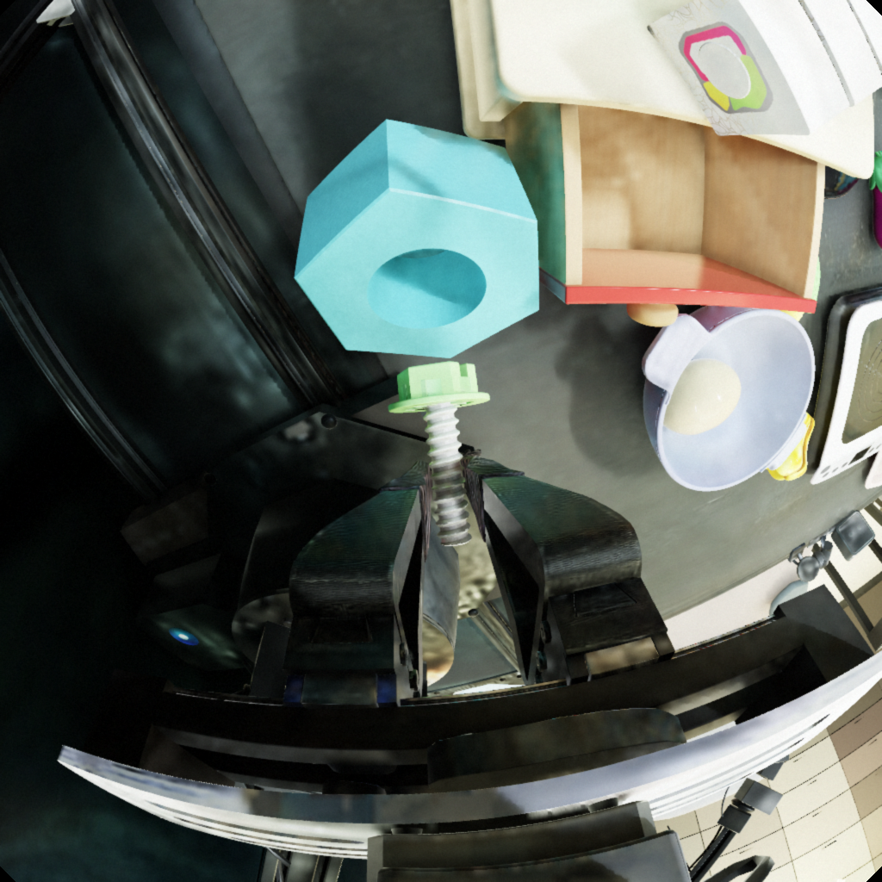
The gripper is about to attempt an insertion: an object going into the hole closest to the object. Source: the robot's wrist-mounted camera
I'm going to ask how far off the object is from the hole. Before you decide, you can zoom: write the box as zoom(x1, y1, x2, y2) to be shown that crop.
zoom(140, 150, 620, 630)
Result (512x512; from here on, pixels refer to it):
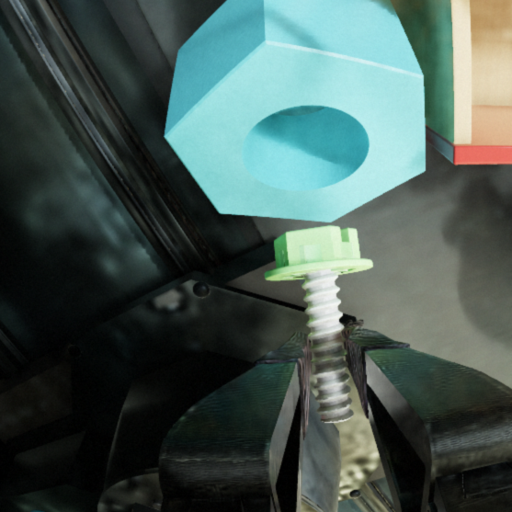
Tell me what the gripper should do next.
Tilt the object's rear end 22 deg toward the camera, pivoting on its leading end. Move the object 0.024 m toward the camera. Then guide it straight in.
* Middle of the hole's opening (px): (305, 152)
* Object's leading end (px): (314, 233)
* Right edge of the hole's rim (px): (369, 145)
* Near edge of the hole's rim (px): (300, 105)
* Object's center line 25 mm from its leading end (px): (323, 311)
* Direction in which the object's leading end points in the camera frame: [-0.12, -0.99, 0.00]
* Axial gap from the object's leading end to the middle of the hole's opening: 0.014 m
